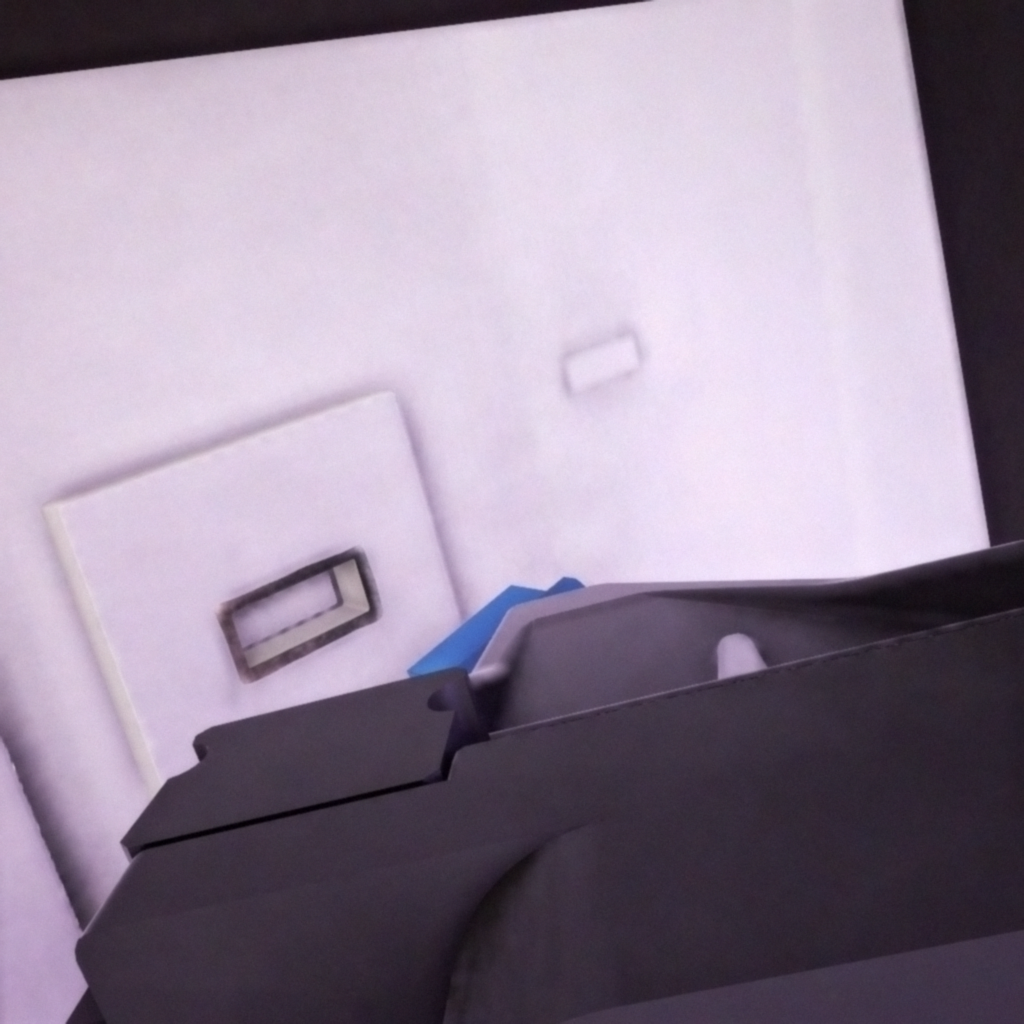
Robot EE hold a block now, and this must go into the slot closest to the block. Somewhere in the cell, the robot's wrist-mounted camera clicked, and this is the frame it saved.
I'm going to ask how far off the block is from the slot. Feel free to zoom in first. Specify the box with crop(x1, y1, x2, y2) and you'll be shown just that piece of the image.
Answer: crop(140, 440, 640, 940)
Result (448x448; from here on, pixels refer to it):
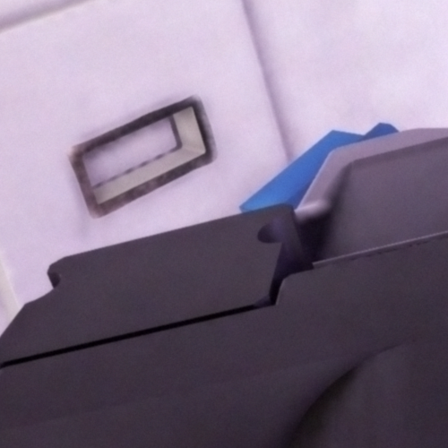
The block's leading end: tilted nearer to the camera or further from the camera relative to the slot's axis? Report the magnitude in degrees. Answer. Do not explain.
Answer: 1° nearer
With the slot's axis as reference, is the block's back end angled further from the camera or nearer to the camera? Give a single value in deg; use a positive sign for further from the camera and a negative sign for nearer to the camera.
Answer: 1
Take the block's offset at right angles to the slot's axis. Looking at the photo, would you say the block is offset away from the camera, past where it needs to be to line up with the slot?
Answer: Yes
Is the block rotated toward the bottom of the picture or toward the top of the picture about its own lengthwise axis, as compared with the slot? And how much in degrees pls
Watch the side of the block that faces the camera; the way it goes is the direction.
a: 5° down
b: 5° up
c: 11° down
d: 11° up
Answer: c
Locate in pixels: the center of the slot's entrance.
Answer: (147, 154)
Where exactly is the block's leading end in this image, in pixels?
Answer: (296, 186)
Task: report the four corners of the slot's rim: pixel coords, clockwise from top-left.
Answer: (80, 155), (193, 104), (209, 153), (98, 207)
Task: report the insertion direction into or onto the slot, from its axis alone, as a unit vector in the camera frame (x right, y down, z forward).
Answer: [-0.61, -0.04, 0.79]
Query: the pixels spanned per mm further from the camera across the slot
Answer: 5.8
